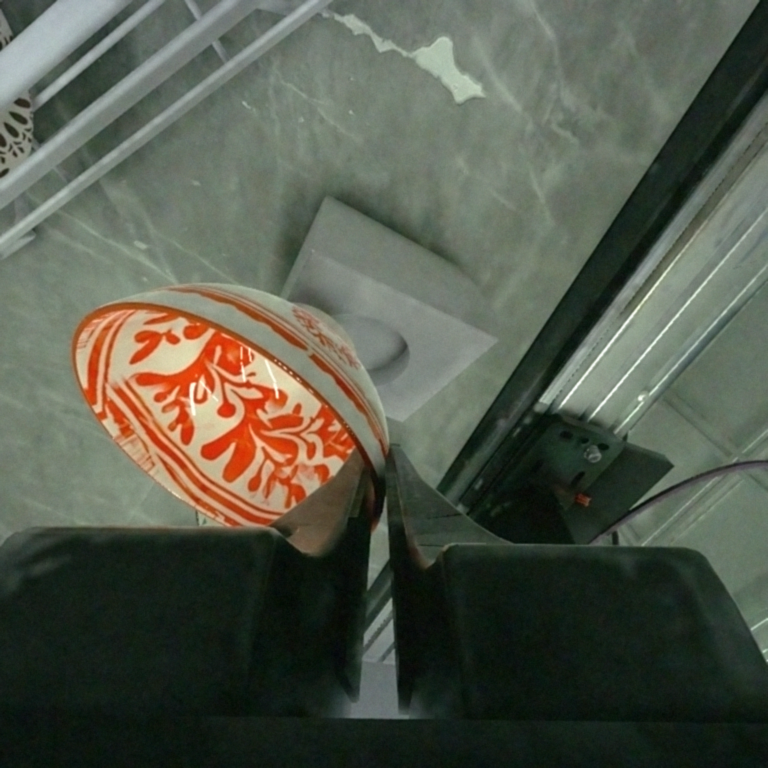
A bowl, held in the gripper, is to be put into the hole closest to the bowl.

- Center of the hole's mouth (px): (354, 355)
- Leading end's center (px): (309, 349)
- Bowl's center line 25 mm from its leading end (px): (280, 383)
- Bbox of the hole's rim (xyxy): [298, 314, 409, 388]
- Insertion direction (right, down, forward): [0.05, -0.80, 0.60]
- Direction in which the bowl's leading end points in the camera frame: [0.34, -0.62, 0.71]
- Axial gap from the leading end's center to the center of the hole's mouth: 8.5 mm
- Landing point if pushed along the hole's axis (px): (312, 335)

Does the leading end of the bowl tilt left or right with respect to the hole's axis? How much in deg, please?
19° right

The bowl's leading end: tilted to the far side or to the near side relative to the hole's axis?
Far side

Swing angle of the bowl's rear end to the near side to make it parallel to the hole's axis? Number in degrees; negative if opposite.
-8

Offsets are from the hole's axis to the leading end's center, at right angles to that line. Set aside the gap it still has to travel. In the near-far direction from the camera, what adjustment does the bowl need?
Move it farther from the camera.

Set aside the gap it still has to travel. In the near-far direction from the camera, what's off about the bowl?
It's too near the camera.
